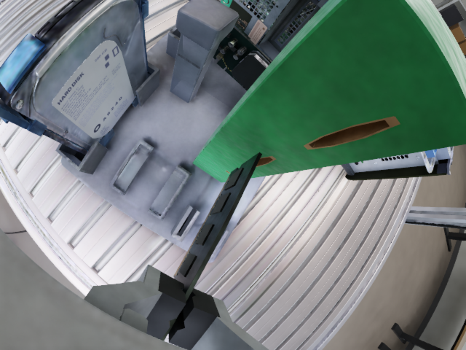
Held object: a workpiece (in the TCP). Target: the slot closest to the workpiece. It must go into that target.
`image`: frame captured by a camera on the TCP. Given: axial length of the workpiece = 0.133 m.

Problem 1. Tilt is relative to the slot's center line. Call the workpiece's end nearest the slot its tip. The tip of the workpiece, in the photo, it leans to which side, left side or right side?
left
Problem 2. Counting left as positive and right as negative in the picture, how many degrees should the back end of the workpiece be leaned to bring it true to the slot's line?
4°
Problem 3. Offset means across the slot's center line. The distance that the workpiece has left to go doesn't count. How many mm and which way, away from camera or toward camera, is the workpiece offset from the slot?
12.3 mm toward the camera.
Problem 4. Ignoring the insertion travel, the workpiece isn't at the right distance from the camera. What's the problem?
It's too close to the camera.
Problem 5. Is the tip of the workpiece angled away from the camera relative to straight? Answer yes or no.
yes
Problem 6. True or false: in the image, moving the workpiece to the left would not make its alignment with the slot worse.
False
